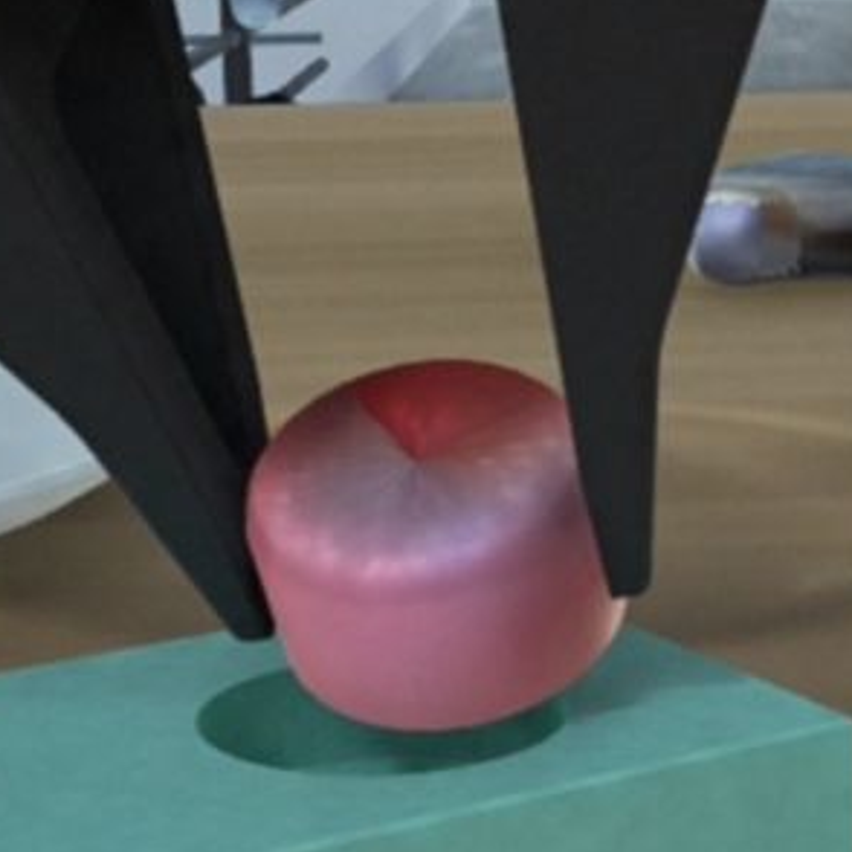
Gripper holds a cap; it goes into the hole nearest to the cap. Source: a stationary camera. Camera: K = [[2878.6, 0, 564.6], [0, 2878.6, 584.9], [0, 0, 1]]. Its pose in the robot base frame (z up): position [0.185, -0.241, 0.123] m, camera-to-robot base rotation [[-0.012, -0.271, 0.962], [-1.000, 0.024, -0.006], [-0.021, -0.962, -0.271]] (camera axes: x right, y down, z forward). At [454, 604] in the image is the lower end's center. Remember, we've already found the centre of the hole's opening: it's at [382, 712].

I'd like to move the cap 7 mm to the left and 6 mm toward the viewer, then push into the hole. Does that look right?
Not yet. Swing the cap's rear end 10° to the right and 25° away from the viewer, pivoting on its lower end. Then make that move, and guide it straight in.
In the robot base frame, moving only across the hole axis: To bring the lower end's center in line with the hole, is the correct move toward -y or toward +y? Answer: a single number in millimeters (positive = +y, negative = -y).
+7
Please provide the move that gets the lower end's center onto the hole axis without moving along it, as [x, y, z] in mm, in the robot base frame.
[-6.1, 6.5, 0.0]
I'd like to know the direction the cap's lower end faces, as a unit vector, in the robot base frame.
[0.43, -0.15, -0.89]
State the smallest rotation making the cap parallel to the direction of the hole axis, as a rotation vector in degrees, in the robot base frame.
[9, 26, 0]
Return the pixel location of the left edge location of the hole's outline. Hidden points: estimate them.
[191, 720]
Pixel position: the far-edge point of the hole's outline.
[383, 656]
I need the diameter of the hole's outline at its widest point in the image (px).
373 px
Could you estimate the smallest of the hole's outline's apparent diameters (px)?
118 px
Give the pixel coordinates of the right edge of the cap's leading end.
[630, 574]
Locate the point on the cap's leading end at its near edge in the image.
[475, 725]
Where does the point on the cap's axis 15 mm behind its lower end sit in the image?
[421, 480]
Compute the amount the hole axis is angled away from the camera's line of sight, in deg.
72°
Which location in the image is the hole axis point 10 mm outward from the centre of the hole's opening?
[378, 606]
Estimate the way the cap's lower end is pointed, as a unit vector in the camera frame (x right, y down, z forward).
[0.17, 0.74, 0.66]
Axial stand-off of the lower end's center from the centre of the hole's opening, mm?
8 mm
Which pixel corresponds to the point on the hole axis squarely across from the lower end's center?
[379, 625]
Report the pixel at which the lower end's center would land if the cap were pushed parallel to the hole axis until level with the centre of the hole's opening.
[457, 690]
